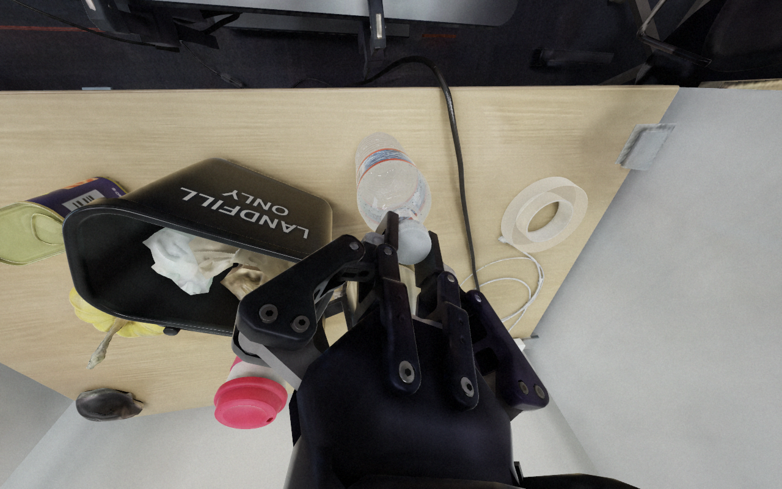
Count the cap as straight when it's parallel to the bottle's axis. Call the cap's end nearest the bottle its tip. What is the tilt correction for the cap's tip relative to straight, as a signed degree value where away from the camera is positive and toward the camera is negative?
-7.9°

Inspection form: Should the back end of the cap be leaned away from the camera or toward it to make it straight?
The back end should be leaned 7.9° away from the camera.

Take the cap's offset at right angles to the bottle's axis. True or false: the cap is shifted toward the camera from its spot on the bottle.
False

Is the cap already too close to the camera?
No

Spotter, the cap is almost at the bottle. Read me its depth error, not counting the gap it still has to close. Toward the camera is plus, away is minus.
-1.7 mm
